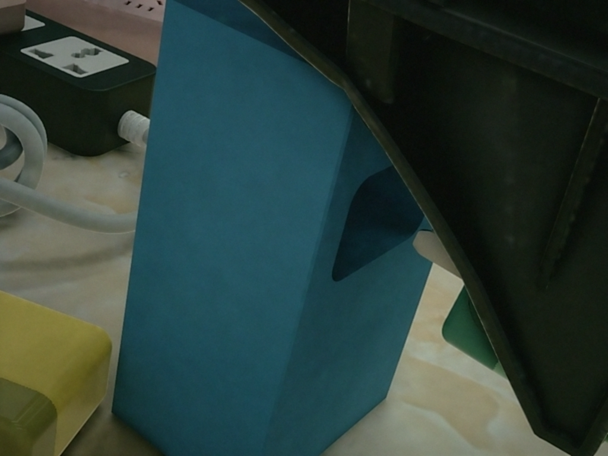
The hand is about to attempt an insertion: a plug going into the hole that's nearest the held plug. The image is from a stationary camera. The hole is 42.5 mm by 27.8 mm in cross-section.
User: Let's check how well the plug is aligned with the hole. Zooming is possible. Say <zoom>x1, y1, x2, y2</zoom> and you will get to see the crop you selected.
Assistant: <zoom>240, 120, 510, 390</zoom>
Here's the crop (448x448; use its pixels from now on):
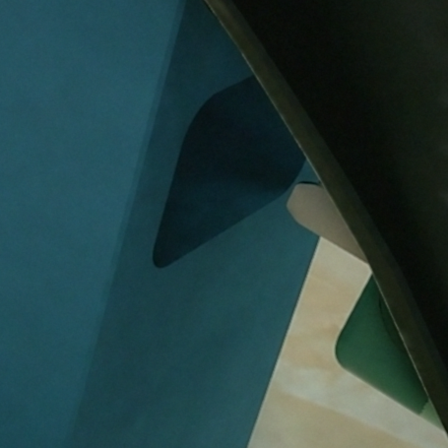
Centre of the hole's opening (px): (251, 149)
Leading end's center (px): (308, 181)
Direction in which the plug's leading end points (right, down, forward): [-0.81, -0.50, 0.30]
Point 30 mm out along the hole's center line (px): (436, 249)
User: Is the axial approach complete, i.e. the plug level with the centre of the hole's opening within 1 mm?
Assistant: No
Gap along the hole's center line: 9.8 mm
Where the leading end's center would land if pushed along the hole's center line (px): (250, 150)
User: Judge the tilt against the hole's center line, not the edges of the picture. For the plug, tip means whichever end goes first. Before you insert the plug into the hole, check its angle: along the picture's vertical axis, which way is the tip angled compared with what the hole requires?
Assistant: Up
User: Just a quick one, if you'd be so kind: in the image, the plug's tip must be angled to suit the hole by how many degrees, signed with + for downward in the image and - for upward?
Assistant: +2°
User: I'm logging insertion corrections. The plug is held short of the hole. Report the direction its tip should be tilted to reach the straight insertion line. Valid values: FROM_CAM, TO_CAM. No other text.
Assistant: FROM_CAM
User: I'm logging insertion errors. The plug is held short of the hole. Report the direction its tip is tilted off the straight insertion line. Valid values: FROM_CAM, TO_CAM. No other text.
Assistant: TO_CAM
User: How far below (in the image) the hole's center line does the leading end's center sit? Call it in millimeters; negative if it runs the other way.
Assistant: 0.1
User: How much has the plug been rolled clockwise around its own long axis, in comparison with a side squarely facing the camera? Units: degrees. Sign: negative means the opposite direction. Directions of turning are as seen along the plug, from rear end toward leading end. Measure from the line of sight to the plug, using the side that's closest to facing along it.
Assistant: -23
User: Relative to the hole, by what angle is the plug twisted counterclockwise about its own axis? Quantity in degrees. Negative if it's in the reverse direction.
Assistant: -7
